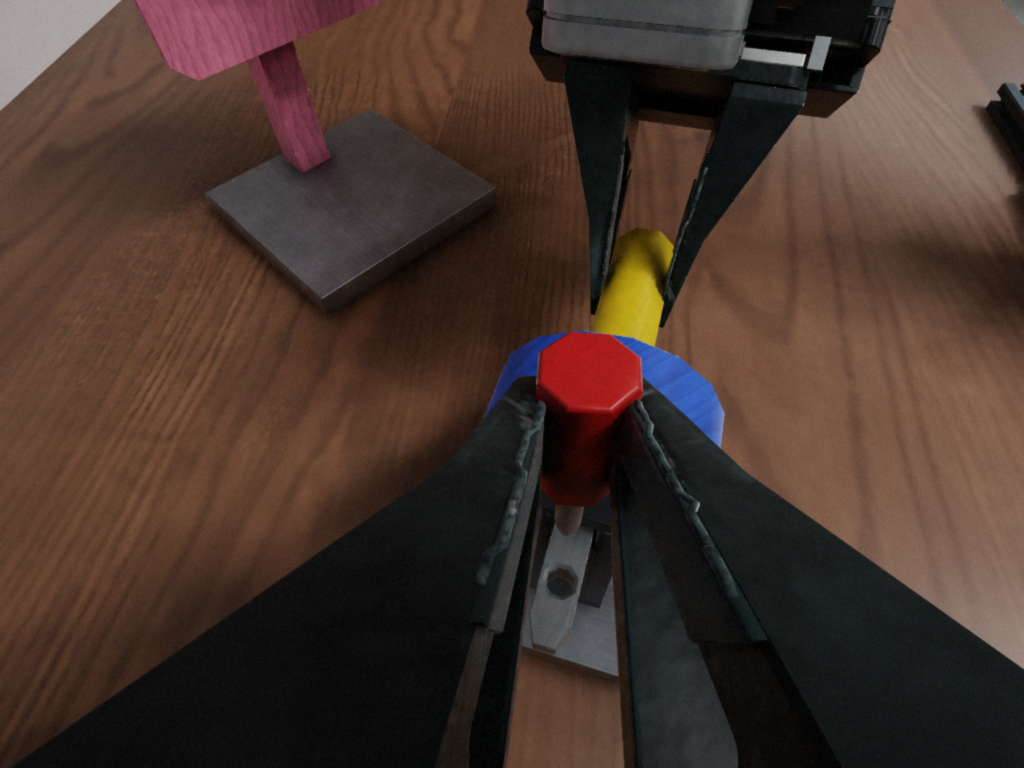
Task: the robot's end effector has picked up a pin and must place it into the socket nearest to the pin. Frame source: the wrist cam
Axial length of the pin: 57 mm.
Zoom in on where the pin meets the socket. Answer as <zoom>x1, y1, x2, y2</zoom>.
<zoom>480, 410, 690, 620</zoom>
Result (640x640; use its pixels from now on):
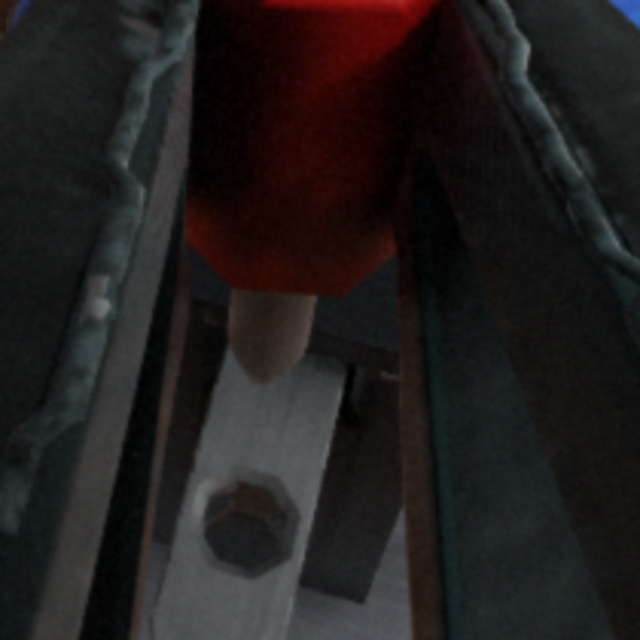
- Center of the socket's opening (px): [244, 520]
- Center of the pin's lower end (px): [262, 370]
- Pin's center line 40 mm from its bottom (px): [306, 68]
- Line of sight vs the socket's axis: 16°
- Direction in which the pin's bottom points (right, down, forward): [0.01, 0.61, 0.79]
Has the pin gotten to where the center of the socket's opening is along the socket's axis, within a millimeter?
No
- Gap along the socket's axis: 28 mm
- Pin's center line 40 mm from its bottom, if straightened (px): [299, 105]
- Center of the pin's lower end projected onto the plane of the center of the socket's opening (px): [246, 487]
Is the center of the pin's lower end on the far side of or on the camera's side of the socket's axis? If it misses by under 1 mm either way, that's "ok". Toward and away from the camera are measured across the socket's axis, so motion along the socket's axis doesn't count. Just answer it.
Far side
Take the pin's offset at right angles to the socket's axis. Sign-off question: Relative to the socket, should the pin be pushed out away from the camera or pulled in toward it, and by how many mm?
In toward the camera, 3 mm
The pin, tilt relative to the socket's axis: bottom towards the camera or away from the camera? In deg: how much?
Towards, 3°
